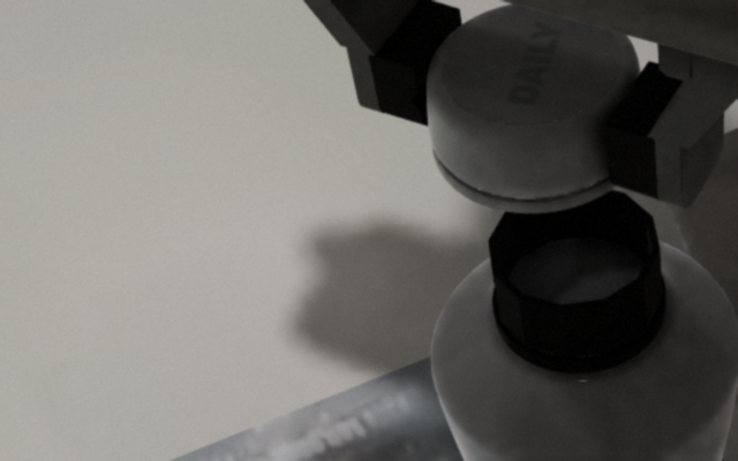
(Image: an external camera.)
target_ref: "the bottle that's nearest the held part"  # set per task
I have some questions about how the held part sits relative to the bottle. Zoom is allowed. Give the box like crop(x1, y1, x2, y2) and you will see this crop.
crop(308, 0, 738, 430)
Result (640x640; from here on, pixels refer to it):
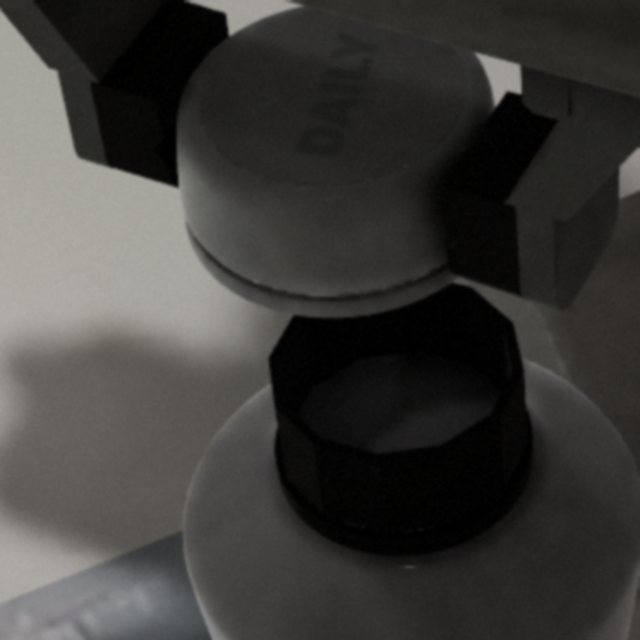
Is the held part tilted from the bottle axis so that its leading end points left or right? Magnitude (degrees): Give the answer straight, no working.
0°
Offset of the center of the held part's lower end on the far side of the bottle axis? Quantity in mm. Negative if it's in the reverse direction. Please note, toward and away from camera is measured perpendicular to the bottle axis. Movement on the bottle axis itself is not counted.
-1.4
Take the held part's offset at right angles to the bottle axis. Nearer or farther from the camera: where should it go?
farther
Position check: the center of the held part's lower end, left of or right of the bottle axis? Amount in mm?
4.2 mm left
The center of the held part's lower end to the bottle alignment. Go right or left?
Right
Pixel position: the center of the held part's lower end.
(343, 205)
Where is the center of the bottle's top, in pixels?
(394, 363)
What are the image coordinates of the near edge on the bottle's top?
(406, 460)
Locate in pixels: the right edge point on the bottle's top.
(523, 349)
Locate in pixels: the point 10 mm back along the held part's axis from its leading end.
(337, 146)
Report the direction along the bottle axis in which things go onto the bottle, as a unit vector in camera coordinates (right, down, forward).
[0.15, 0.68, 0.72]
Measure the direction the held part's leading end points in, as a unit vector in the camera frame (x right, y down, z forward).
[0.15, 0.68, 0.71]
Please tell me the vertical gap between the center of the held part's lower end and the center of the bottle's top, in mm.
31.9
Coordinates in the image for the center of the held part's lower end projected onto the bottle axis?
(376, 193)
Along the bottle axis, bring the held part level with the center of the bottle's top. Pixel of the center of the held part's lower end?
(364, 375)
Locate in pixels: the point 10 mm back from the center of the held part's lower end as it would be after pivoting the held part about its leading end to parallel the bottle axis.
(336, 147)
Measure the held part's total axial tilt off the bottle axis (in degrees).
1
